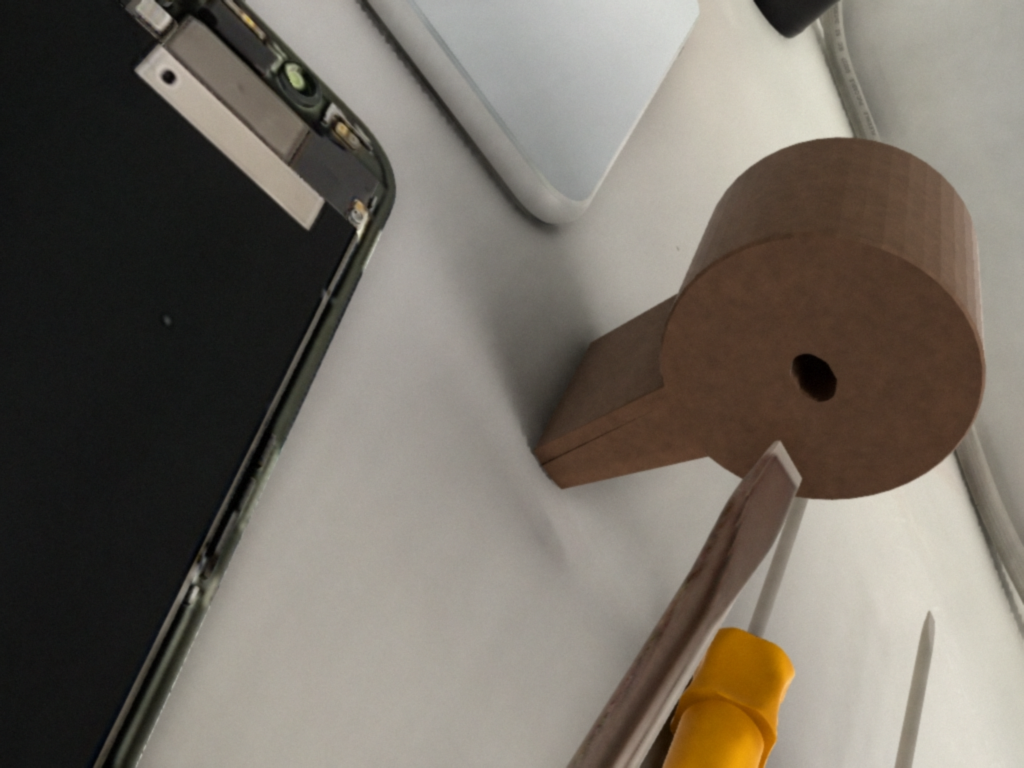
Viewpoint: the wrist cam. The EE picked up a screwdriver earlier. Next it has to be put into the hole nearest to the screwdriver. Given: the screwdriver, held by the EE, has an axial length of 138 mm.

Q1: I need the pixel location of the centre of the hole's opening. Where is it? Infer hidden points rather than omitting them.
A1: [813, 378]

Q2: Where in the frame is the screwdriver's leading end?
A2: [788, 460]

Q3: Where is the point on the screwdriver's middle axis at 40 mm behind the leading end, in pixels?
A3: [623, 732]

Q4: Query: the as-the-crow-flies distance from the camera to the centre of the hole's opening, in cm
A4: 15.0 cm

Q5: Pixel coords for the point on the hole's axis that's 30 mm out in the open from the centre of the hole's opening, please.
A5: [788, 514]

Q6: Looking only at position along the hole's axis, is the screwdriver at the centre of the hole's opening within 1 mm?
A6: no

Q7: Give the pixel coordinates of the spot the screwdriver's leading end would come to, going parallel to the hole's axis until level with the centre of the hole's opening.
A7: [811, 341]

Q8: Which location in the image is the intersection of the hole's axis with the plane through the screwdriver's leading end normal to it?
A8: [790, 500]

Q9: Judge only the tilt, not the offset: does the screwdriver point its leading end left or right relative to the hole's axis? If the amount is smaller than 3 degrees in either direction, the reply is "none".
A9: right

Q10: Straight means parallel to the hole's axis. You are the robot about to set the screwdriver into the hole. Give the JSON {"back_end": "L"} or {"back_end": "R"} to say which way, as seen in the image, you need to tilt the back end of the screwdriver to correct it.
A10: {"back_end": "R"}

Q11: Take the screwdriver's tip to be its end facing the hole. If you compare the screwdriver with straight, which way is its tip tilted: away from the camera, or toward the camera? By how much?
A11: Toward the camera, 8.1 degrees

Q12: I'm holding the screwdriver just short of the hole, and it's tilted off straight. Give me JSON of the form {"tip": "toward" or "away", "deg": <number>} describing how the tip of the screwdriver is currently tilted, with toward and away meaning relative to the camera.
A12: {"tip": "toward", "deg": 8.1}

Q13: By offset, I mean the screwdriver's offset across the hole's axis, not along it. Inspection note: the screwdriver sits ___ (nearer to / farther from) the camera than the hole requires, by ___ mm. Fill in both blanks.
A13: Nearer to, 5.8 mm
